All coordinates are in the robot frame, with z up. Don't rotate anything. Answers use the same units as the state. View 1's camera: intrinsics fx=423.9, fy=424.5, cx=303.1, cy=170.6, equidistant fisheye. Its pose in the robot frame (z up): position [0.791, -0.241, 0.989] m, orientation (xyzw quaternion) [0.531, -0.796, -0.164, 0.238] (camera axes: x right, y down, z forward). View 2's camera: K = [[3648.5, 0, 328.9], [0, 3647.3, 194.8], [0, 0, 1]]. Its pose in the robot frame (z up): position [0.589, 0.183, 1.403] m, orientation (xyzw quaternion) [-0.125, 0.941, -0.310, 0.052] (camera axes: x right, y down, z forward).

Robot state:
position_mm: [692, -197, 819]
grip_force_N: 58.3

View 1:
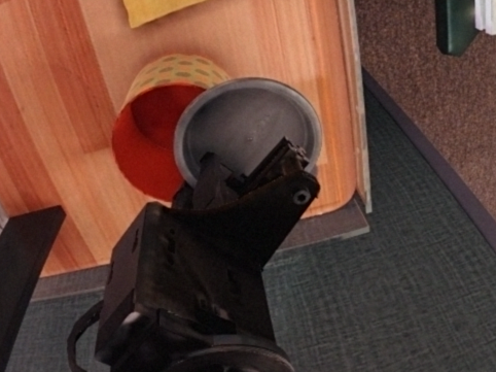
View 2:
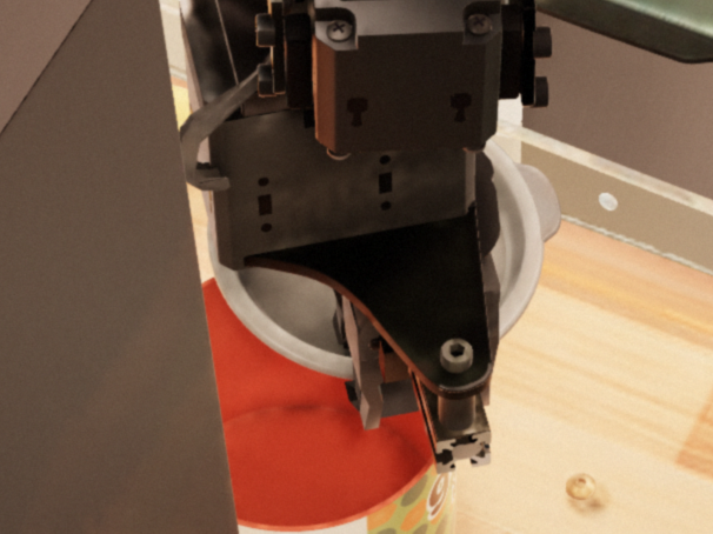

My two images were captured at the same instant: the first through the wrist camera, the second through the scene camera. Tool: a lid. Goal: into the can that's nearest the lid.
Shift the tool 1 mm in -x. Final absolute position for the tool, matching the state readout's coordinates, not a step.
[691, -197, 819]
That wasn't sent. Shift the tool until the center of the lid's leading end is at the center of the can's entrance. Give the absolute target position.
[700, -165, 813]
